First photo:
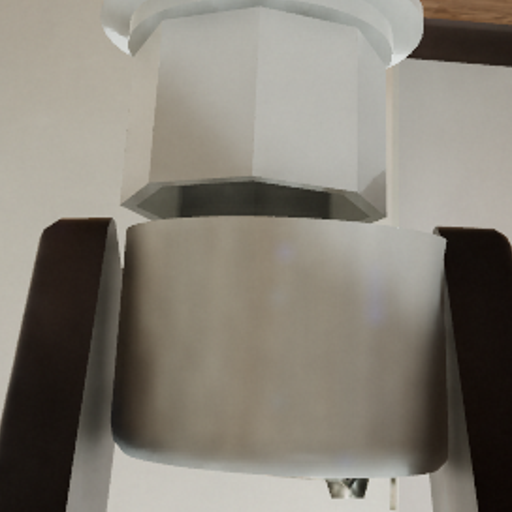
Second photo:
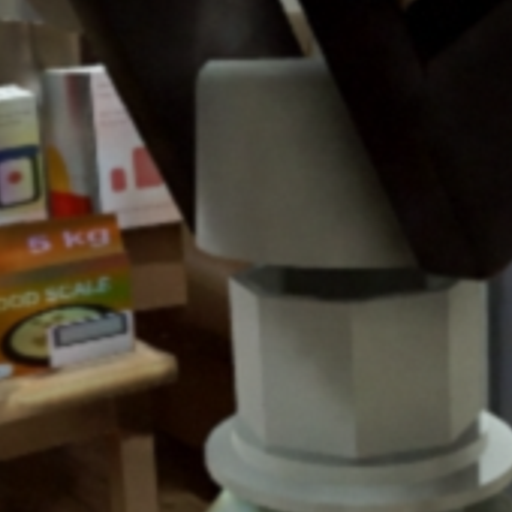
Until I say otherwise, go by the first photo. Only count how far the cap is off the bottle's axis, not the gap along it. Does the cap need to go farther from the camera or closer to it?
Closer to the camera, by 2 mm.

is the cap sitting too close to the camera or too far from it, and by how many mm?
too far from the camera, 2 mm

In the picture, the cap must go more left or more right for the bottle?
More left

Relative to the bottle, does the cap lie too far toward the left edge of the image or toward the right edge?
It lies too far toward the right edge.

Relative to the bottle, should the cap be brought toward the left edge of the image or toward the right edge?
It should be brought toward the left edge.

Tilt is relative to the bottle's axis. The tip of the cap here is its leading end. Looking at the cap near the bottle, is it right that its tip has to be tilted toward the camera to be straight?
No

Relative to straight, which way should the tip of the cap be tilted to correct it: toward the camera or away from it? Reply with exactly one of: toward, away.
away
